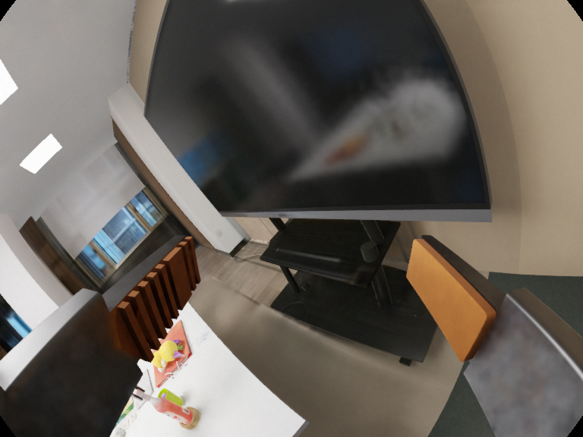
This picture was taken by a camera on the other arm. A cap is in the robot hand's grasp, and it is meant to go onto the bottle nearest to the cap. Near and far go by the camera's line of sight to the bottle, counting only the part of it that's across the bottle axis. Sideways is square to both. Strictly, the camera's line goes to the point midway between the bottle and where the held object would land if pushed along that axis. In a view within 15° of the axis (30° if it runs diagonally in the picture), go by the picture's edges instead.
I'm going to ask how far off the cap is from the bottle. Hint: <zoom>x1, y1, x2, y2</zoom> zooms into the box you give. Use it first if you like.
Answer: <zoom>90, 330, 190, 430</zoom>
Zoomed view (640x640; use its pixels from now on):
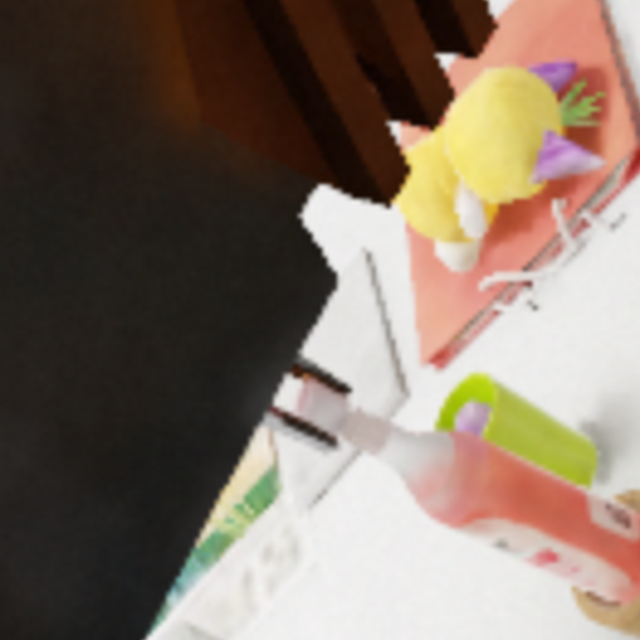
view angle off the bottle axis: 66°
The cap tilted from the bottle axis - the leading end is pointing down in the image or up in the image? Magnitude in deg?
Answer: 2° up
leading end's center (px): (337, 418)
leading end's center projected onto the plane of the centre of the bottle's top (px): (350, 426)
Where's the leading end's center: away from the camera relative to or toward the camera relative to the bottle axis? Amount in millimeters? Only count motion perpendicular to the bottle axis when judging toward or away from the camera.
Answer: Unclear from this view: probably between 17.0 mm toward and 10.0 mm away. I'd look again from closer, or from another side.
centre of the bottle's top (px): (352, 424)
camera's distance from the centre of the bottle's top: 98.0 cm
